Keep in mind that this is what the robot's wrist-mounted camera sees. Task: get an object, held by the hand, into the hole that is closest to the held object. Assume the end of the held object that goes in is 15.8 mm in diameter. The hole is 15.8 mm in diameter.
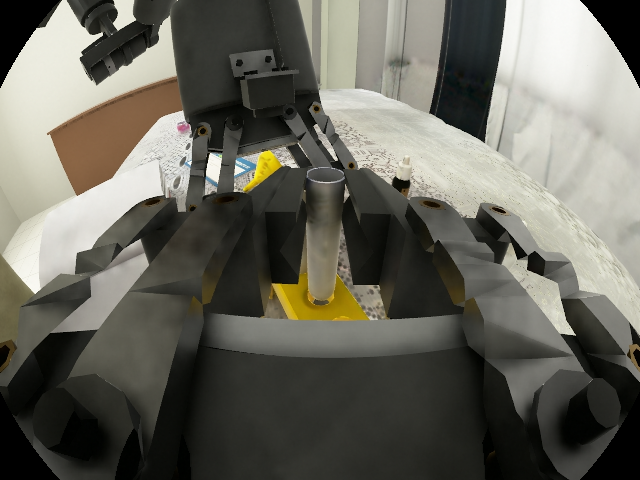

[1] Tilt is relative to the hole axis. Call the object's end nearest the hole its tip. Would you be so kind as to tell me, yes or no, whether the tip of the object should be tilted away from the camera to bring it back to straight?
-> Yes
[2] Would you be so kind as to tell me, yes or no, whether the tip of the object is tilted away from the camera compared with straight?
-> No
